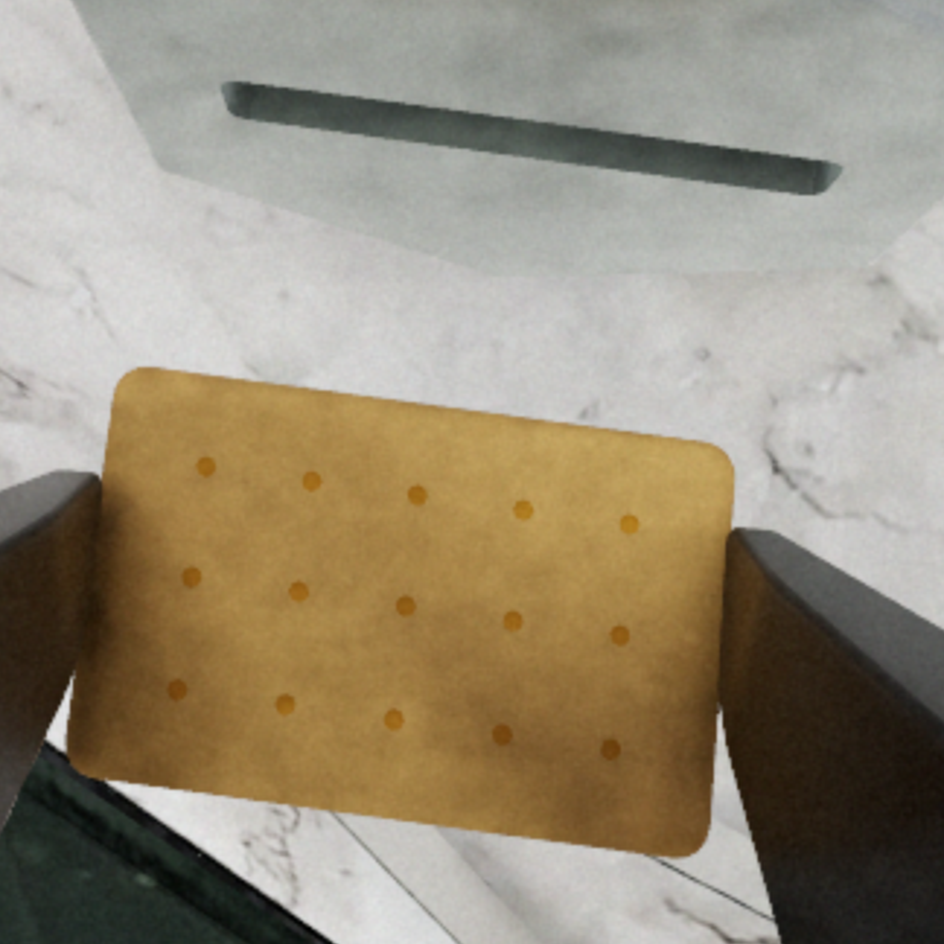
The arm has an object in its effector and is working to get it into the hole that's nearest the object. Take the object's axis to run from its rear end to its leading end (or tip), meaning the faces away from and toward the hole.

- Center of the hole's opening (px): (527, 139)
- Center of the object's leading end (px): (427, 407)
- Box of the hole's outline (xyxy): [216, 77, 849, 198]
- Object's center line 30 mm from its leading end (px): (382, 731)
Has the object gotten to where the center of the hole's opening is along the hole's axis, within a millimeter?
No
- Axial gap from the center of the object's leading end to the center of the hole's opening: 27.4 mm
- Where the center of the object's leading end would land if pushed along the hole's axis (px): (467, 132)
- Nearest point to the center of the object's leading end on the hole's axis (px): (488, 415)
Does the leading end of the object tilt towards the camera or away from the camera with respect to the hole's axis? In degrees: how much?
Towards, 1.3°
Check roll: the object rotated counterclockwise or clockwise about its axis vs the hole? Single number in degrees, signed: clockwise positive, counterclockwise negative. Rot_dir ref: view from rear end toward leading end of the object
1.0
